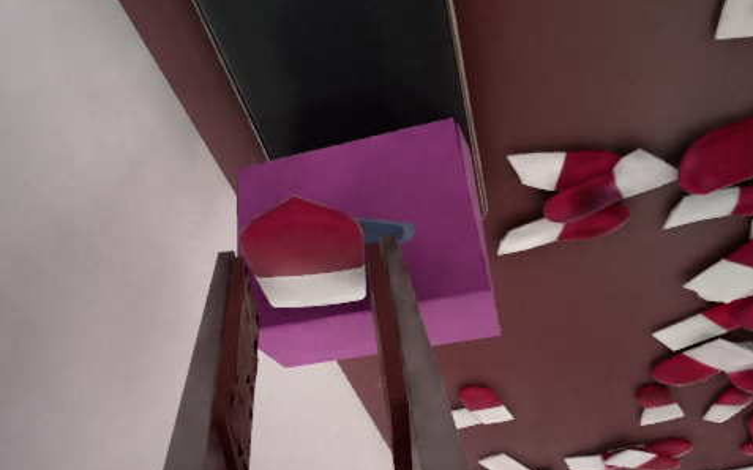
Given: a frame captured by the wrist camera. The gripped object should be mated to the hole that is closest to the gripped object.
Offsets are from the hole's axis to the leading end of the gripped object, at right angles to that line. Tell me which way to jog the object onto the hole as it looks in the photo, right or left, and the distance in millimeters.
Right, 8 millimeters
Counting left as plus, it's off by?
8 mm
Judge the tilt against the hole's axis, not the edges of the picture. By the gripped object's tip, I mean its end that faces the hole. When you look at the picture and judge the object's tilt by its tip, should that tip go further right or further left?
The tip should go further right.
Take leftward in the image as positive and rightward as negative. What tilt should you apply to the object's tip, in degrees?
-12°
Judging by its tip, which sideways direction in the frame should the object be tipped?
Right
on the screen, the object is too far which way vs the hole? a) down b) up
a
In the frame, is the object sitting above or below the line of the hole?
Below
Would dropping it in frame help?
No
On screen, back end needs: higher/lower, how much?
Higher, 3°
